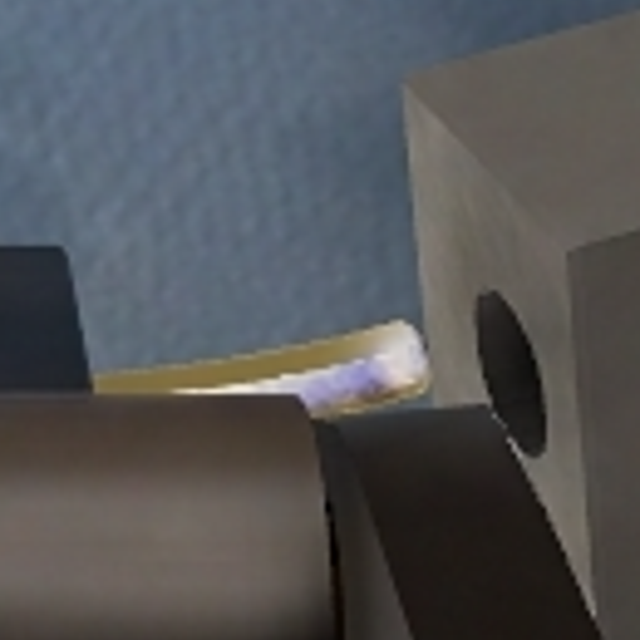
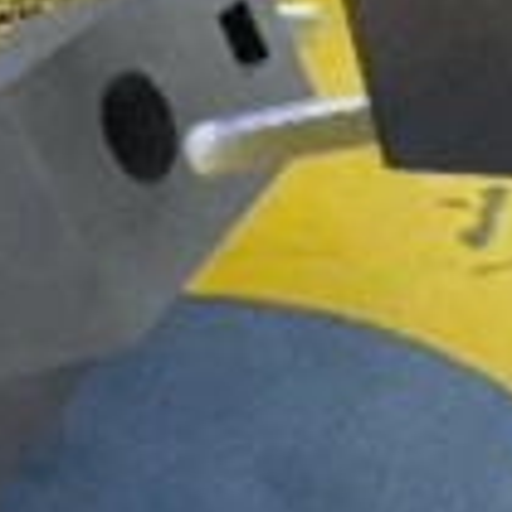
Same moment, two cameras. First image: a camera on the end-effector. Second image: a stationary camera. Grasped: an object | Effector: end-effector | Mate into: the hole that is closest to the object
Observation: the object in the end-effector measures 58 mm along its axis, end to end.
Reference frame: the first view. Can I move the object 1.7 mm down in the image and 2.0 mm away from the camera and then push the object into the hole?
No. That move goes the wrong way. Tilt the object's back end 8° down in the image, pivoting on its leading end. Move the object 1.7 mm down in the image and 2.0 mm toward the camera. Then guide it straight in.
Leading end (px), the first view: (424, 356)
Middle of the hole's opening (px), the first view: (510, 372)
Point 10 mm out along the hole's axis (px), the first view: (306, 431)
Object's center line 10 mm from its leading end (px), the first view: (214, 383)
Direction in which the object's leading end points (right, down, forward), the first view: [0.99, -0.10, 0.13]
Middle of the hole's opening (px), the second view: (140, 126)
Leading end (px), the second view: (195, 151)
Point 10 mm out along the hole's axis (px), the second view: (274, 80)
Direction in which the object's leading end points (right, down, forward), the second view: [-0.88, 0.10, 0.46]
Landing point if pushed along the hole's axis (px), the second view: (157, 164)
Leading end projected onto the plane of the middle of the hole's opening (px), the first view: (484, 339)
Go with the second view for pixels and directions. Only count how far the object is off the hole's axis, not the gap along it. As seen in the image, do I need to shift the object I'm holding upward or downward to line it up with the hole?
upward
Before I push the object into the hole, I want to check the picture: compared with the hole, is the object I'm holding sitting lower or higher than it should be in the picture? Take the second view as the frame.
lower
